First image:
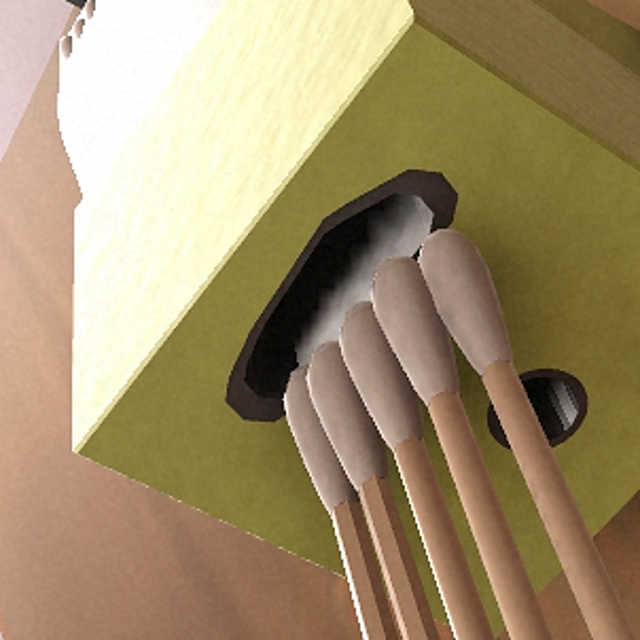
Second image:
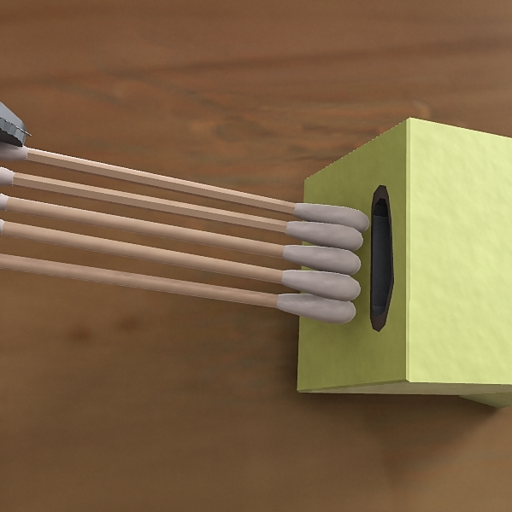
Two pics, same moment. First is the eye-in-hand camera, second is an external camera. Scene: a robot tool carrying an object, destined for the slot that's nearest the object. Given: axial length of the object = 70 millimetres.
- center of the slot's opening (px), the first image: (327, 294)
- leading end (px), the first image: (362, 302)
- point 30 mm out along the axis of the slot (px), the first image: (404, 570)
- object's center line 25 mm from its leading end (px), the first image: (458, 581)
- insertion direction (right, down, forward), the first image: [-0.14, -0.47, 0.87]
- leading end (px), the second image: (364, 266)
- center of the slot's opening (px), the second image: (382, 255)
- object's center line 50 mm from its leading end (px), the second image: (53, 211)
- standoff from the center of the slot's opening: 3 mm
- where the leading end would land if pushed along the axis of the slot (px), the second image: (378, 268)
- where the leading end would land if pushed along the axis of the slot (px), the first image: (356, 282)
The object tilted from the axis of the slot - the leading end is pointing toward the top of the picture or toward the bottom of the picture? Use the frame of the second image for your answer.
down
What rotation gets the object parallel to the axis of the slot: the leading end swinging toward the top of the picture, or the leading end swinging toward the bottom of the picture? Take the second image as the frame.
up
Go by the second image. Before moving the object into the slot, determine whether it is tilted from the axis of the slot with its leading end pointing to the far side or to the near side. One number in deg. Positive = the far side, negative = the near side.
-11.2
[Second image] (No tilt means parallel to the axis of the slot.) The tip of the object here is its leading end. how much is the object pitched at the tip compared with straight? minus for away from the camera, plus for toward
+11.2°
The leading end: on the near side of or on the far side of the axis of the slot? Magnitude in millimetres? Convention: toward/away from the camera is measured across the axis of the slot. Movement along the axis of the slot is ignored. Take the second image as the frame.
far side, 1 mm
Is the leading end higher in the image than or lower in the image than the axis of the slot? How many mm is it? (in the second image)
lower, 2 mm
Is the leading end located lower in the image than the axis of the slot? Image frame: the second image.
yes
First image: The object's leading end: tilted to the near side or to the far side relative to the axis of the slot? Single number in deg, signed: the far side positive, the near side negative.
-11.9
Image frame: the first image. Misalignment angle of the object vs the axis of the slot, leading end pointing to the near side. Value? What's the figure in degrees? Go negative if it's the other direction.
+11.9
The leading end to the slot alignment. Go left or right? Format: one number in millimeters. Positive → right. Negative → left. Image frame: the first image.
-2
